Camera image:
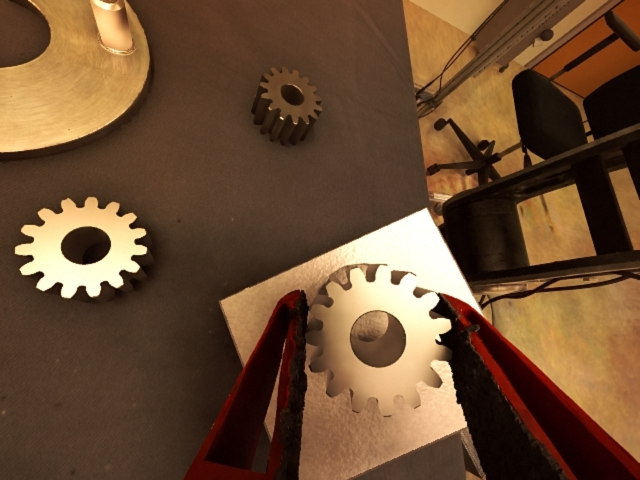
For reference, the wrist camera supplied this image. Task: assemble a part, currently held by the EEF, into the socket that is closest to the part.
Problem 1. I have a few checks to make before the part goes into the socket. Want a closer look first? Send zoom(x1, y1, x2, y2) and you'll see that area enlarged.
zoom(270, 180, 470, 380)
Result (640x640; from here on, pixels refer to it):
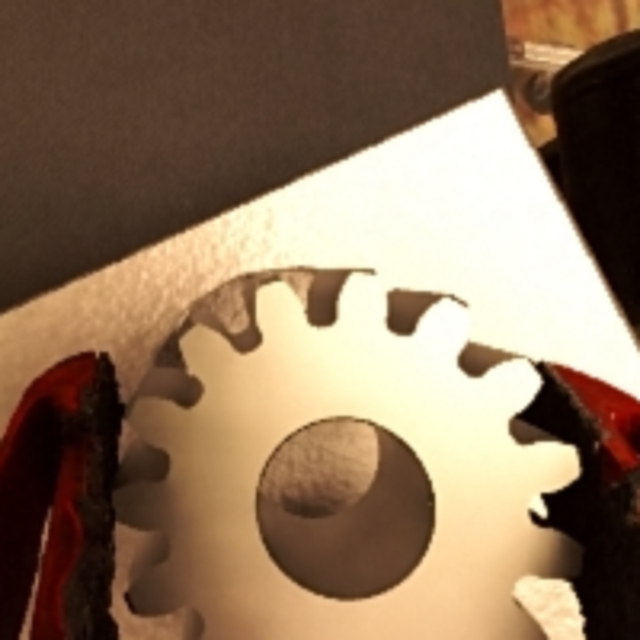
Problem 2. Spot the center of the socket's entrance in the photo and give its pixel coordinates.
(295, 427)
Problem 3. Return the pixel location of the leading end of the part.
(311, 450)
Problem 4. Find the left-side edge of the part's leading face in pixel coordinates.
(130, 448)
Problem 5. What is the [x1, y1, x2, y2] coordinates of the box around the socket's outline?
[135, 268, 459, 598]
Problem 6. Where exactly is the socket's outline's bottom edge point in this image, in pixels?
(299, 598)
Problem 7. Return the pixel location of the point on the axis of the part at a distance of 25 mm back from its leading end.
(345, 507)
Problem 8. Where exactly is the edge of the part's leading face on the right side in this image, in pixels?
(497, 451)
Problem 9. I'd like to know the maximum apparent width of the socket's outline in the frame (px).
333 px
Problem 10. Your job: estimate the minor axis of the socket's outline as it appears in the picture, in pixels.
320 px
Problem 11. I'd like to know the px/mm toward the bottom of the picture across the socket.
7.3
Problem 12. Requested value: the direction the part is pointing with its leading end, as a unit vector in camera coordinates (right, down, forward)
[0.05, 0.09, 0.99]
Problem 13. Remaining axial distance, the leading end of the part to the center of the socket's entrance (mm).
Can't tell exactly from nearly end-on: about 11 to 25 mm. A side view would help.
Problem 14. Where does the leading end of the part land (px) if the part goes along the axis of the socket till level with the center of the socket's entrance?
(297, 427)
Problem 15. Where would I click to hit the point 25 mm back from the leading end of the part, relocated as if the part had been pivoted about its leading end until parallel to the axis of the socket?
(338, 490)
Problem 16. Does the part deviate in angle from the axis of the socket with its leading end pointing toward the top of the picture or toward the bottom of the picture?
up
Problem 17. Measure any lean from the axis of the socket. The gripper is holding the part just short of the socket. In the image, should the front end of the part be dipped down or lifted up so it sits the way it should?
down
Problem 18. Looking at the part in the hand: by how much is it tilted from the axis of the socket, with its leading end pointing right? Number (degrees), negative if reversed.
-1
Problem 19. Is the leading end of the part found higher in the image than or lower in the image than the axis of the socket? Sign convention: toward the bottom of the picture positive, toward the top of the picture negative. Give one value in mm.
0.0
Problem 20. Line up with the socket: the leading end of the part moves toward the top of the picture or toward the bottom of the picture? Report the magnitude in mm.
0.0 mm
